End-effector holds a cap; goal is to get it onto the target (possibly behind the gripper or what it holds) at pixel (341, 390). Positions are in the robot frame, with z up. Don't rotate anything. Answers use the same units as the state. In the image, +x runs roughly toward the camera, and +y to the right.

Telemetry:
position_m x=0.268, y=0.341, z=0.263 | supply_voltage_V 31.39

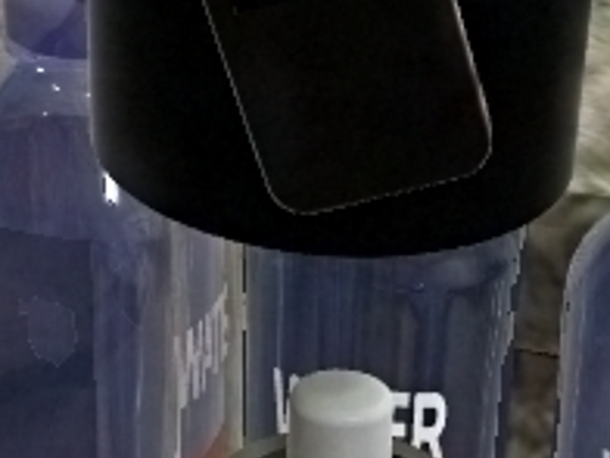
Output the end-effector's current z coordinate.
0.263
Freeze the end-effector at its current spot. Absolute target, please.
x=0.268, y=0.341, z=0.263
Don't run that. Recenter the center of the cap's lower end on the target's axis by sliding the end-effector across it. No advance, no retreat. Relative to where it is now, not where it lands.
x=0.001, y=0.002, z=0.000
